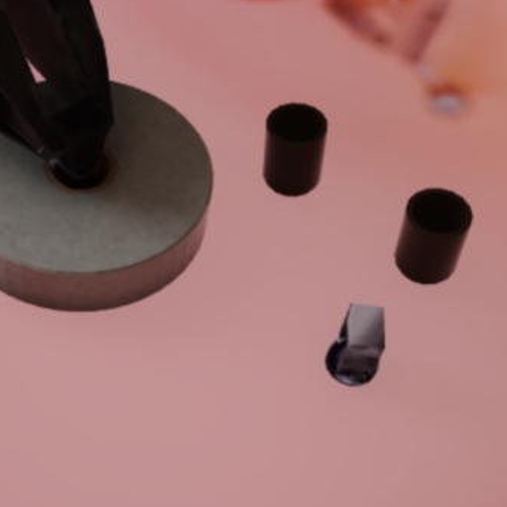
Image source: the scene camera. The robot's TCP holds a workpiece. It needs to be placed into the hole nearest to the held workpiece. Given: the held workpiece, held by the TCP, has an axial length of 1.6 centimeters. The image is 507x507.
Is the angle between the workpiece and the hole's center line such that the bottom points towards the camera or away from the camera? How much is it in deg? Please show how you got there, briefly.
Bottom at [74, 159]
10 mm back along its center line: [78, 133]
If it were straight, that would be at [73, 127]
The difference has a component of 5.2 px towards the camera
At about 3.26 px/mm, that's 5.2 / 3.26 = 1.6 mm
Its top leans asin(1.6 / 10) = 9° that way, so its bottom points away from the camera
=> Away, 9°
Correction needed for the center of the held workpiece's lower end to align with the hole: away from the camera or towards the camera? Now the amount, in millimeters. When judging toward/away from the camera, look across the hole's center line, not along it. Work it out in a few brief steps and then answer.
Bottom at [74, 159], hole at [80, 166]
Gap along the axis ≈ 3.3 mm
Pushed straight in, it lands at [74, 169]
Its miss has a component of 2.5 px towards the camera
Scale that way ≈ 3.19 px/mm
Offset = 2.5 / 3.19 = 0.8 mm
=> Away, 0.8 mm
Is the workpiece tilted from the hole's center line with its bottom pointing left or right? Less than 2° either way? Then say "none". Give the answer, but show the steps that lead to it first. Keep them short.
Bottom at [74, 159]
10 mm back along its center line: [78, 133]
If it were straight, that would be at [73, 127]
The difference has a component of 4.4 px right
At about 4.59 px/mm, that's 4.4 / 4.59 = 1.0 mm
Its top leans asin(1.0 / 10) = 6° that way, so its bottom points left
=> Left
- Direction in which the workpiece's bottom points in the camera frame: [-0.19, 0.46, 0.87]
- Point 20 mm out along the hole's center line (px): [80, 102]
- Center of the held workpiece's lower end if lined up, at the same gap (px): [80, 156]
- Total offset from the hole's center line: 1.7 mm
